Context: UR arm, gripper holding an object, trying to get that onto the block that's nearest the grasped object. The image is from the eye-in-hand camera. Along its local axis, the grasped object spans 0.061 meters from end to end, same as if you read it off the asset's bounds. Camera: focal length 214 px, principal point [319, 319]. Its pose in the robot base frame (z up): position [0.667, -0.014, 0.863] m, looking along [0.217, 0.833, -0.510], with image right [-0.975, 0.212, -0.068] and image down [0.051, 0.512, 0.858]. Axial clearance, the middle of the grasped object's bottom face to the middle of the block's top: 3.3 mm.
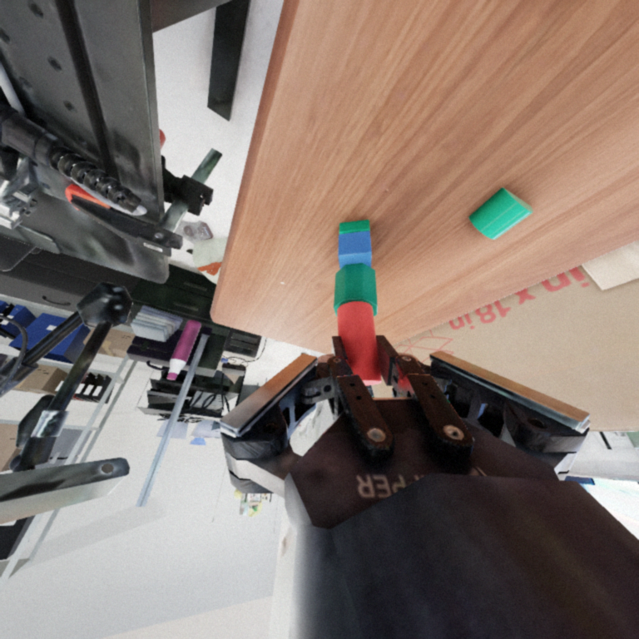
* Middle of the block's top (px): [355, 311]
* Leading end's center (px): [354, 309]
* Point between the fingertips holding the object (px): [356, 346]
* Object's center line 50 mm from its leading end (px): [359, 368]
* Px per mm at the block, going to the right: 1.1
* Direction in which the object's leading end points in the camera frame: [-0.01, -0.91, 0.41]
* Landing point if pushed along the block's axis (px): [354, 306]
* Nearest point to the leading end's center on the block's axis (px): [355, 314]

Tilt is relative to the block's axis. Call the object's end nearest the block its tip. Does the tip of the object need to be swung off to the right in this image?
Yes.

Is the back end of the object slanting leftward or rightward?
It slants rightward.

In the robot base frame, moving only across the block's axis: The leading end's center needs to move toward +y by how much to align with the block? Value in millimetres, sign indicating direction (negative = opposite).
8.5

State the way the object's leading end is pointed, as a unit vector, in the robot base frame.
[0.05, -0.12, -0.99]

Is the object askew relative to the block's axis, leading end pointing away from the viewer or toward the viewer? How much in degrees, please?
Toward, 7°

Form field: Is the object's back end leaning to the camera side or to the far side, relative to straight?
The back end leans 7° to the far side.

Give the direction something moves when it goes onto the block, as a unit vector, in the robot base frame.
[0.00, 0.00, -1.00]

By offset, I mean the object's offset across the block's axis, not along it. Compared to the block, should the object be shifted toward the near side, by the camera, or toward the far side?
Toward the far side, 8.4 mm.

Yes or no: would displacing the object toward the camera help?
No

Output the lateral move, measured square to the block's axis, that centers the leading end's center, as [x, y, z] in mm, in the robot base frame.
[-0.4, 8.5, 0.0]
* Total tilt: 8°
